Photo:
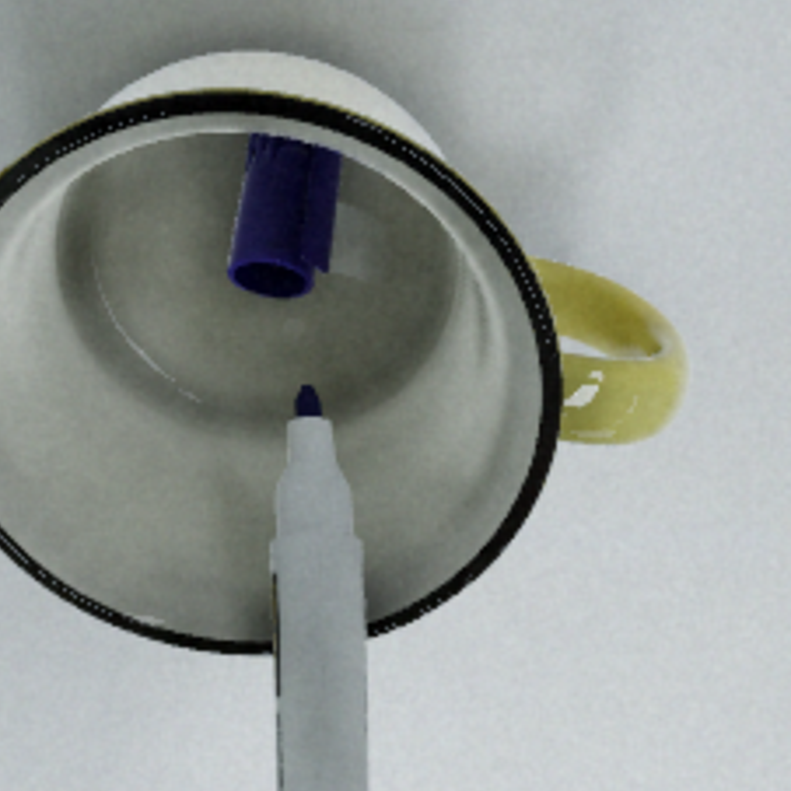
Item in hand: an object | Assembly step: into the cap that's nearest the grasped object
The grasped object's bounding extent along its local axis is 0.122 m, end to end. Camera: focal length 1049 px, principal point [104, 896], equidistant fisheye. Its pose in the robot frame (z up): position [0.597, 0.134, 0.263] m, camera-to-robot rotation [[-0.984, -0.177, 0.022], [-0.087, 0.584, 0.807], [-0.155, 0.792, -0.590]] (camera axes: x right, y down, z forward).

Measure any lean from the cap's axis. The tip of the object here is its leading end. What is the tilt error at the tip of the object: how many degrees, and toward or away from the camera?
3° away from the camera

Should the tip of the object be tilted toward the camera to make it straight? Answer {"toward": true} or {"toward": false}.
{"toward": true}
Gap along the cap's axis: 21.9 mm
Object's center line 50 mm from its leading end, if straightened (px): [260, 669]

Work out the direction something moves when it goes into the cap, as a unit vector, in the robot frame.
[0.00, -0.69, -0.73]

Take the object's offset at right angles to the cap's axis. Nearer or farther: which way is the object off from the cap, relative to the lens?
Nearer

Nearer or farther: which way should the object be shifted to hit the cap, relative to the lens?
Farther
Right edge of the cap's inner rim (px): [307, 286]
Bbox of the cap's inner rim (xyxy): [233, 262, 306, 296]

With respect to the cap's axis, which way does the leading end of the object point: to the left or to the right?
Left

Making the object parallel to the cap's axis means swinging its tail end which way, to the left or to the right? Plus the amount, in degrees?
Left, 11°
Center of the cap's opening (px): [270, 280]
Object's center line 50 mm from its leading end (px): [320, 673]
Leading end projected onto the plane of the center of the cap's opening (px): [322, 274]

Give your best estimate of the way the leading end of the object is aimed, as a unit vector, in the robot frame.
[0.19, -0.63, -0.75]

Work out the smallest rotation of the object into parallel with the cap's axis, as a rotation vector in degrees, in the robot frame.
[-3, 8, -7]
